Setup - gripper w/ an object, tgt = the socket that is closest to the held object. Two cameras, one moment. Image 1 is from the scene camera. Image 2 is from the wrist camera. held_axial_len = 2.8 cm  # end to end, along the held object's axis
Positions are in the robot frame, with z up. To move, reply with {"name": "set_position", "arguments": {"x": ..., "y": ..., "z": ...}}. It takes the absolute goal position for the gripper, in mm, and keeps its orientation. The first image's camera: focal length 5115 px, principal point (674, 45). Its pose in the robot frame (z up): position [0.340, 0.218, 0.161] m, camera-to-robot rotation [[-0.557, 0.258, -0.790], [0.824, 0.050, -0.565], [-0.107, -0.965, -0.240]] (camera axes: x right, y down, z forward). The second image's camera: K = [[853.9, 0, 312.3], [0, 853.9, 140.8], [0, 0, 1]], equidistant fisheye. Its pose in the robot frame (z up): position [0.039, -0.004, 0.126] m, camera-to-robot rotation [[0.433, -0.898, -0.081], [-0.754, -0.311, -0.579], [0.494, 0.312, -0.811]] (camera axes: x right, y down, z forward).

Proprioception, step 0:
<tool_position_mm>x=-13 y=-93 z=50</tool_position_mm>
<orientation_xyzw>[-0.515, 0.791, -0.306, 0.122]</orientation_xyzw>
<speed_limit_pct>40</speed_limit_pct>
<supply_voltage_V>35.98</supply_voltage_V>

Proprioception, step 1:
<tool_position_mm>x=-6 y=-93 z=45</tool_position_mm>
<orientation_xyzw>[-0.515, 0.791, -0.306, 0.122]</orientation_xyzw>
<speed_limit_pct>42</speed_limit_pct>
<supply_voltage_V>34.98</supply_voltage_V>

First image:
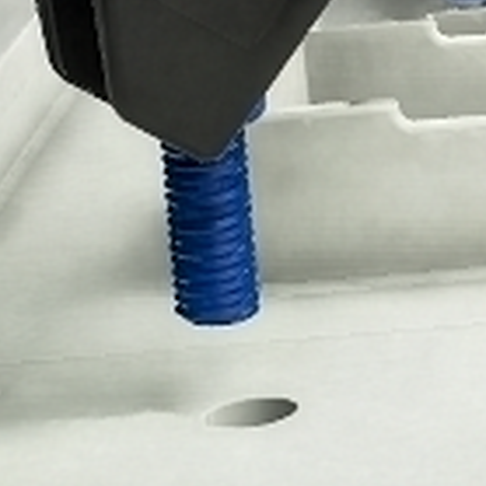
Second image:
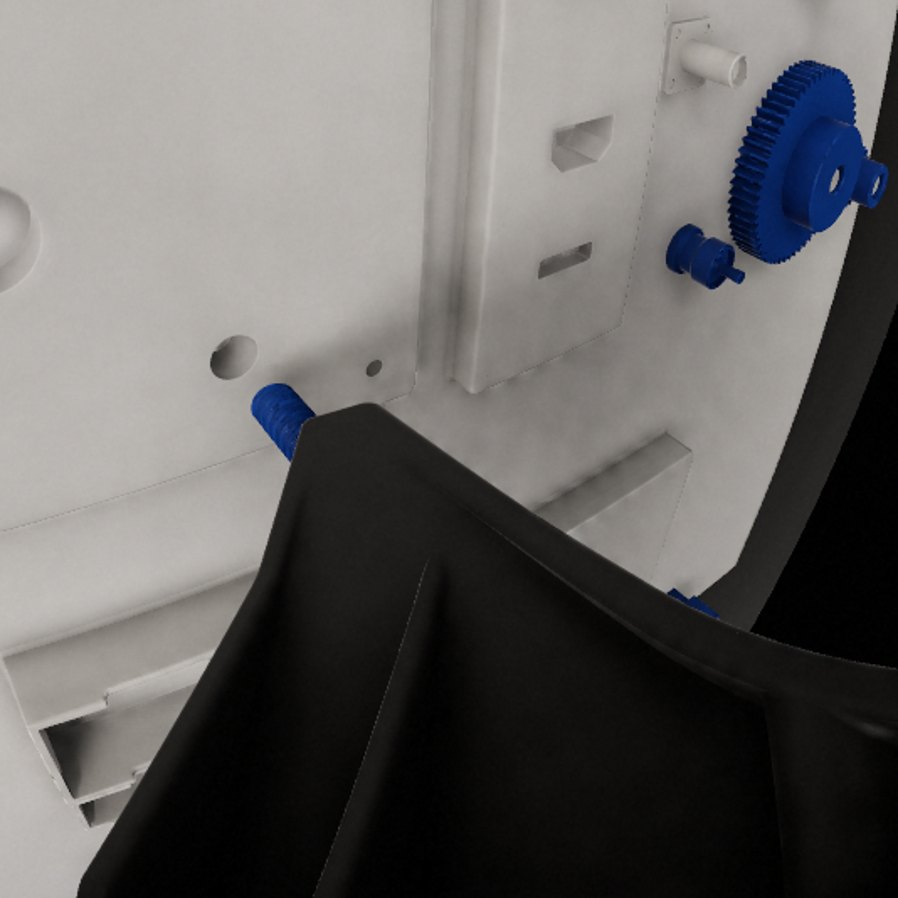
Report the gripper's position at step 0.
x=-13 y=-93 z=50

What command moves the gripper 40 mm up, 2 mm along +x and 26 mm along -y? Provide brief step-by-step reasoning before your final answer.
Now at x=-6 y=-93 z=45
Move by x=2 y=-26 z=40
x: -6 + 2 = -4
y: -93 - 26 = -119
z: 45 + 40 = 85
Answer: {"name": "set_position", "arguments": {"x": -4, "y": -119, "z": 85}}

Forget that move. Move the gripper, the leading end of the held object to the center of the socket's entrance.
{"name": "set_position", "arguments": {"x": -3, "y": -88, "z": 36}}
